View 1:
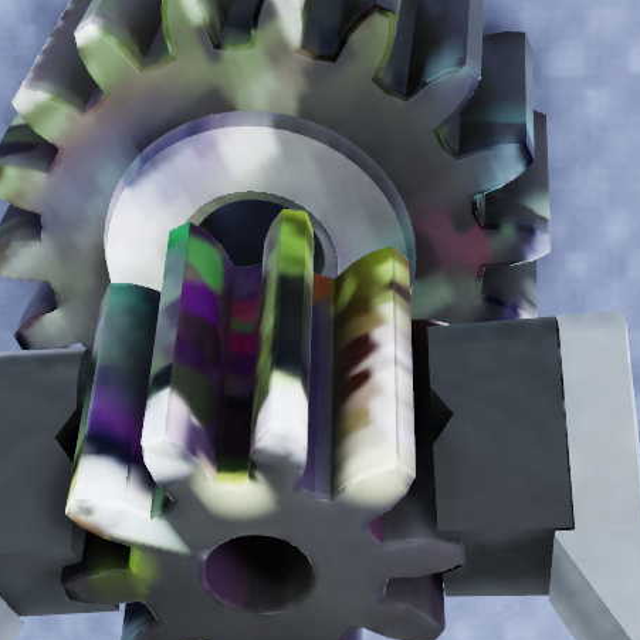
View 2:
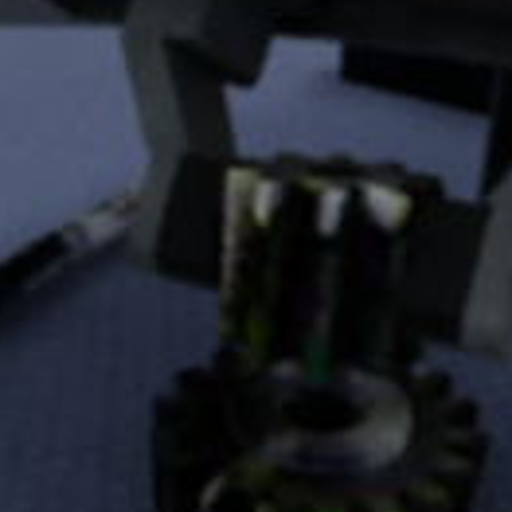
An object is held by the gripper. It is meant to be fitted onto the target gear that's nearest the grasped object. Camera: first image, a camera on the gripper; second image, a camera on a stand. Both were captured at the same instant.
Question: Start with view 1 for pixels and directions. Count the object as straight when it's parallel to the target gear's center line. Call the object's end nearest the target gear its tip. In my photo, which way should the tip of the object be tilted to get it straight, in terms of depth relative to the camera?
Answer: Away from the camera
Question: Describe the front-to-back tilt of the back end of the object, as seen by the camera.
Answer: Leaning away from the camera
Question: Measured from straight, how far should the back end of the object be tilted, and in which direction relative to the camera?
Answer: 7°, toward the camera
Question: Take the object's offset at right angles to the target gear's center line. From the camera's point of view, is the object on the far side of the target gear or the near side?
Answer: The far side
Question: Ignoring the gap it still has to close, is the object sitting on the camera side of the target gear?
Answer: No
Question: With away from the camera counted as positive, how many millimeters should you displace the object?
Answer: -2.7 mm
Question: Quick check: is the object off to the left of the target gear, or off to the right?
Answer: It's off to the right.
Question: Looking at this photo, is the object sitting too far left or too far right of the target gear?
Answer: It's sitting too far right.
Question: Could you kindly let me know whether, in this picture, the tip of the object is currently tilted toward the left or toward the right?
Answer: The tip is tilted toward the left.
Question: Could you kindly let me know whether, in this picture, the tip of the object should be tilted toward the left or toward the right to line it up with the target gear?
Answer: The tip should be tilted toward the right.
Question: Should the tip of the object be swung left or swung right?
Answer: It should be swung right.
